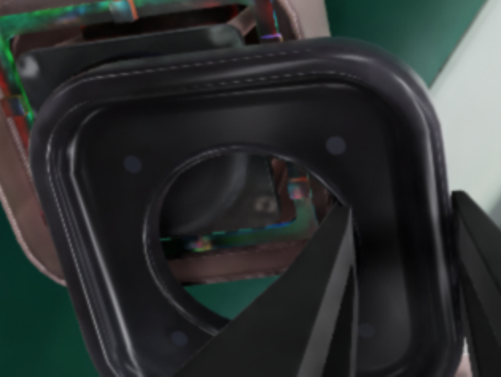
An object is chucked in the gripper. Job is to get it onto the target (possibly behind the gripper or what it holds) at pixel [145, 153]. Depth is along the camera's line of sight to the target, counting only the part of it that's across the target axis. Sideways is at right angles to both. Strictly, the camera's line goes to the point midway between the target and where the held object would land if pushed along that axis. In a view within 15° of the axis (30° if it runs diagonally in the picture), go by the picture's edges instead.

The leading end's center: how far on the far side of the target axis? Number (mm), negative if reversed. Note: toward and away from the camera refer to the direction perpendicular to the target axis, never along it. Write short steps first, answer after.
Leading end at (258, 237), target at (145, 153)
Gap along the axis ≈ 6.4 mm
Pushed straight on, it lands at (264, 220)
Its miss has a component of 4.2 px farther from the camera
Scale that way ≈ 3.64 px/mm
Offset = 4.2 / 3.64 = 1.2 mm
Answer: 1.2
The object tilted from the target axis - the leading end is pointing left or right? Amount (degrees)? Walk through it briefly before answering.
Leading end at (258, 237)
10 mm back along its center line: (243, 264)
If it were straight, that would be at (247, 267)
The difference has a component of 5.1 px left
At about 4.69 px/mm, that's 5.1 / 4.69 = 1.1 mm
Its tail end leans asin(1.1 / 10) = 6° that way, so its leading end points right
Answer: Right, 6°
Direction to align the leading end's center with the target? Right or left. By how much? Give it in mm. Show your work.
Leading end at (258, 237), target at (145, 153)
Gap along the axis ≈ 6.4 mm
Pushed straight on, it lands at (264, 220)
Its miss has a component of 136.6 px right
Scale that way ≈ 4.27 px/mm
Offset = 136.6 / 4.27 = 32.0 mm
Answer: Left, 32.0 mm
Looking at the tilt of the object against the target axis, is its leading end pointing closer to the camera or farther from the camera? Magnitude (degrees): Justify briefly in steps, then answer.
Leading end at (258, 237)
10 mm back along its center line: (243, 264)
If it were straight, that would be at (247, 267)
The difference has a component of 0.3 px closer to the camera
At about 3.98 px/mm, that's 0.3 / 3.98 = 0.1 mm
Its tail end leans asin(0.1 / 10) = 1° that way, so its leading end points farther from the camera
Answer: Farther, 1°
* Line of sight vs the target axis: 36°
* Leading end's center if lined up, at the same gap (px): (132, 167)
